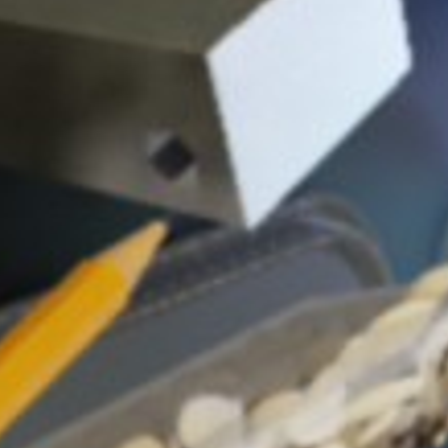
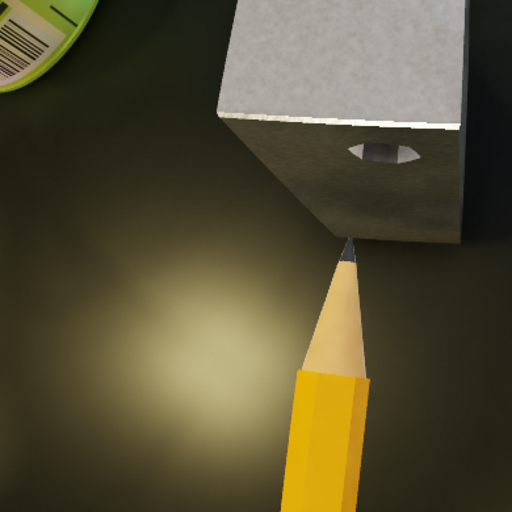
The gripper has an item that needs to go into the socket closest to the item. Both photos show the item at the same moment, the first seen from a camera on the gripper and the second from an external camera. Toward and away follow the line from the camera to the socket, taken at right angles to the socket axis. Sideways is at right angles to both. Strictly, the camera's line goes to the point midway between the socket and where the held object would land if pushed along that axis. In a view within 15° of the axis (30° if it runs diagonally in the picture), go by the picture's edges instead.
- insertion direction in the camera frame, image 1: [0.65, -0.63, 0.42]
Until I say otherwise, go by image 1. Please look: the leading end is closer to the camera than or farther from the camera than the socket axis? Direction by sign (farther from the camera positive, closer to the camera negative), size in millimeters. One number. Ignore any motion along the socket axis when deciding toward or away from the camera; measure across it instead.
-9
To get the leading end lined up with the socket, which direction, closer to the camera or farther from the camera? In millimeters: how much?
9 mm farther
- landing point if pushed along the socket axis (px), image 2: (360, 127)
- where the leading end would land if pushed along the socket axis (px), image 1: (228, 162)
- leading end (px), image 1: (172, 214)
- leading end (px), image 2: (350, 237)
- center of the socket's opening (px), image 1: (171, 158)
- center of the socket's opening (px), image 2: (384, 153)
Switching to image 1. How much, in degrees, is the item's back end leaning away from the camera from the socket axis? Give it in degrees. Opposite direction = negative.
-3
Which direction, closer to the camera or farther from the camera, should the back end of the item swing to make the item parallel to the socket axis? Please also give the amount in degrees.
3 deg farther
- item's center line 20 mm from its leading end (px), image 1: (88, 298)
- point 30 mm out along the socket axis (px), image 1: (43, 276)
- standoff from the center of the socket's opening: 14 mm
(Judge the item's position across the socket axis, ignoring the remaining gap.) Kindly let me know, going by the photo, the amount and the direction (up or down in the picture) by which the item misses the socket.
Down, 6 mm
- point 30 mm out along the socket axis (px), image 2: (366, 377)
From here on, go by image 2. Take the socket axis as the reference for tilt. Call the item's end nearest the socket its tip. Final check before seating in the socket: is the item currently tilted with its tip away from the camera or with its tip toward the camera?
It is tilted with its tip 3° away from the camera.
